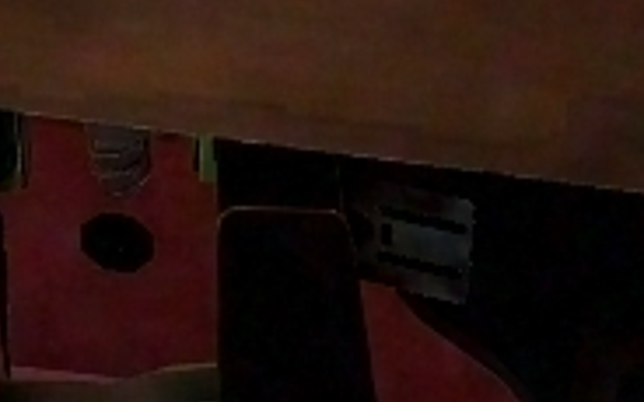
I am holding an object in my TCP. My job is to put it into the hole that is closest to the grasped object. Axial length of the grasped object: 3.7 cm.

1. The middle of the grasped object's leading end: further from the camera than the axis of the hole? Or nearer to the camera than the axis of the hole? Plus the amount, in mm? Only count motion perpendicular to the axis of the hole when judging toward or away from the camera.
nearer, 0.7 mm

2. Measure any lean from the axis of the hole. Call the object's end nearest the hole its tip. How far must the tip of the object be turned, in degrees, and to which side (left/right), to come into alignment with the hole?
13 degrees, left

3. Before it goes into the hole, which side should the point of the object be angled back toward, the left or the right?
It should be angled back toward the left.

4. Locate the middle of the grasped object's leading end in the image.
x=122, y=188

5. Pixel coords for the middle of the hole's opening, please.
x=118, y=237

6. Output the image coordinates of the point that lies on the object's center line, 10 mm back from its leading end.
x=118, y=131

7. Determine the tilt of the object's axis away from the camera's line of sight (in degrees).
50°

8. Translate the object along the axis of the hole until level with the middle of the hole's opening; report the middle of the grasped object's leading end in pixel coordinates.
x=113, y=239

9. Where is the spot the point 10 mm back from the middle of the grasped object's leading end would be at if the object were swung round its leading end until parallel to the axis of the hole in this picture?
x=133, y=131

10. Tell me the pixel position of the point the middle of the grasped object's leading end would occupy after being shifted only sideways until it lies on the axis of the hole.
x=127, y=186

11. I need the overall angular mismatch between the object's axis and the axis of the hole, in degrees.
13°
